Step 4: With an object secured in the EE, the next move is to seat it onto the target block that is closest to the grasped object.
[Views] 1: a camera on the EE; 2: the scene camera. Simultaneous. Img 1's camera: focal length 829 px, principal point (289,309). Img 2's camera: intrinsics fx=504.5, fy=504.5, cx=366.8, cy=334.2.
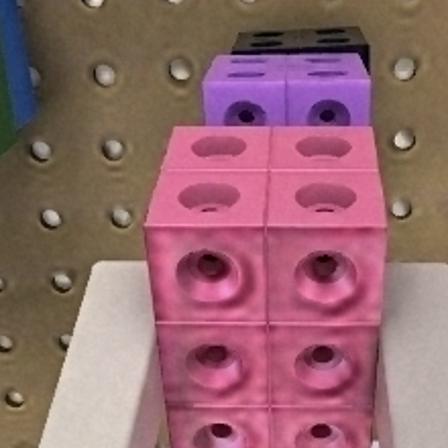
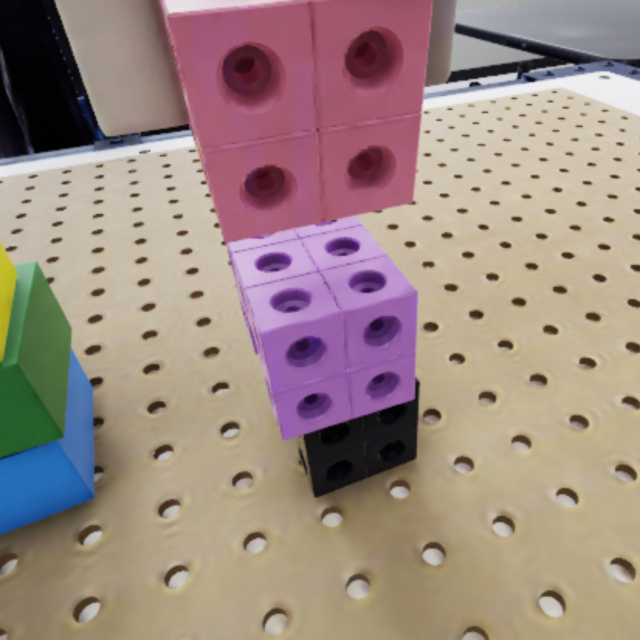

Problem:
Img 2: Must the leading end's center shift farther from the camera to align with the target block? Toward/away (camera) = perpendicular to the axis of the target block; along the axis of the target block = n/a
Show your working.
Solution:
Img 2: leading end at (286,150), target block at (308,253)
Img 1: leading end at (274,251), target block at (287,198)
Let g be the gap along the axis, d the offset away from img 2's camera, and s the offset to the right in img 2
s ≈ -2.2 mm
In img 2 it looks 25.0 mm out along the axis: 0.86 g + 0.5 d = 25.0
In img 1 it looks 11.8 mm out along the axis: 0.31 g - 0.93 d + 0.17 s = 11.8
Solving: g = 30.7 mm, d = -2.8 mm
=> yes
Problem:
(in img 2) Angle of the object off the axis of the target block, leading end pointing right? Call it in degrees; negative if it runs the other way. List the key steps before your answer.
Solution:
Leading end at (286,150)
30 mm back along its center line: (270,9)
If it were straight, that would be at (266,3)
The difference has a component of 3.3 px right
At about 5.05 px/mm, that's 3.3 / 5.05 = 0.7 mm
Its back end leans asin(0.7 / 30) = 1° that way, so its leading end points left
=> -1
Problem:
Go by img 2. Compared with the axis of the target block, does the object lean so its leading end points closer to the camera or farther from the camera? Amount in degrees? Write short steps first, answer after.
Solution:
If it were straight, the object would be seen about 71° from end-on
It's seen about 60° from end-on
Its back end leans 71 - 60 = 11° closer to the camera, so its leading end points farther from the camera
=> farther, 11 deg
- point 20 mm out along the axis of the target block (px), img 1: (287,225)
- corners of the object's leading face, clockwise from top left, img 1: (173,125), (372,125), (359,355), (194,354)
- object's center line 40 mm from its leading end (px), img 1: (268,366)
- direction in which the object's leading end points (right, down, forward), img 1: [0.02, -0.59, 0.81]
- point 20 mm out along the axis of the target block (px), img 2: (300,186)
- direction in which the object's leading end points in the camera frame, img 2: [-0.02, 0.65, 0.76]
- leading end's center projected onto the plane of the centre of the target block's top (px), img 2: (301,259)
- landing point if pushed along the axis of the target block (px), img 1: (277,206)
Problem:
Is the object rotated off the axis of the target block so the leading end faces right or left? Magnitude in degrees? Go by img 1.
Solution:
0 deg
